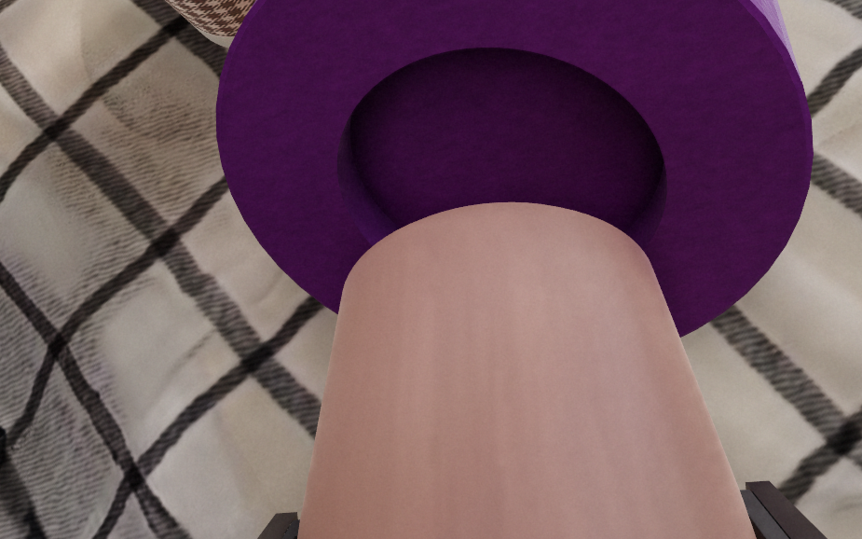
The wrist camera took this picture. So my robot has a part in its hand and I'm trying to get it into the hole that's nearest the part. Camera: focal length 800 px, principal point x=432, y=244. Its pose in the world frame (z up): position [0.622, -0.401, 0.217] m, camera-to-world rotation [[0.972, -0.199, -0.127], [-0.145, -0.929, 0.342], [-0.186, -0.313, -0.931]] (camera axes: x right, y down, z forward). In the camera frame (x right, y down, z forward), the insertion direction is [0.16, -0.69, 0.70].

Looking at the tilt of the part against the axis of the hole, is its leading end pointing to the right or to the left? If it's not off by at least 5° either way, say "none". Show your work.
Leading end at x=496, y=298
30 mm back along its center line: x=510, y=445
If it were straight, that would be at x=477, y=433
The difference has a component of 34.6 px to the right
At about 6.08 px/mm, that's 34.6 / 6.08 = 5.7 mm
Its rear end leans asin(5.7 / 30) = 11° that way, so its leading end points to the left
Answer: left
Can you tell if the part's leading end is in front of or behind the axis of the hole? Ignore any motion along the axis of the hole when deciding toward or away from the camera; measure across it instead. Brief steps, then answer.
Leading end at x=496, y=298, hole at x=497, y=193
Gap along the axis ≈ 14.3 mm
Pushed straight in, it lands at x=504, y=246
Its miss has a component of 51.3 px away from the viewer
Scale that way ≈ 3.74 px/mm
Offset = 51.3 / 3.74 = 13.7 mm
Answer: behind
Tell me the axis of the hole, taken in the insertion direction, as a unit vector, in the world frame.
[0.20, 0.86, -0.47]
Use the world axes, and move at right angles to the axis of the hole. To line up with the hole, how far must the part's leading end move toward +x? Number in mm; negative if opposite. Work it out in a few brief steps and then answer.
Move to the right ≈ -2.9 mm, along [0.94, -0.31, -0.16]
Move away from the viewer ≈ -13.7 mm, along [-0.28, -0.41, -0.87]
x: -2.9 × 0.94 + -13.7 × -0.28 = 1.1 mm
Answer: 1.1
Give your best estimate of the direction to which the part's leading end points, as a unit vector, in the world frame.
[0.05, 0.94, -0.34]
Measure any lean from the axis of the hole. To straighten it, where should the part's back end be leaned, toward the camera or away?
It should be leaned toward the camera.
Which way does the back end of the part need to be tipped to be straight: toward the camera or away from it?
The back end needs to be tipped toward the camera.
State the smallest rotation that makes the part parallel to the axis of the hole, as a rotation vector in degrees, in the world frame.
[-9, -3, -9]
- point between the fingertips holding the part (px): x=519, y=537
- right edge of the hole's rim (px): x=662, y=216
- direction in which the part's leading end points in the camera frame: [-0.03, -0.78, 0.63]
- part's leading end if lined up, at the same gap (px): x=488, y=244
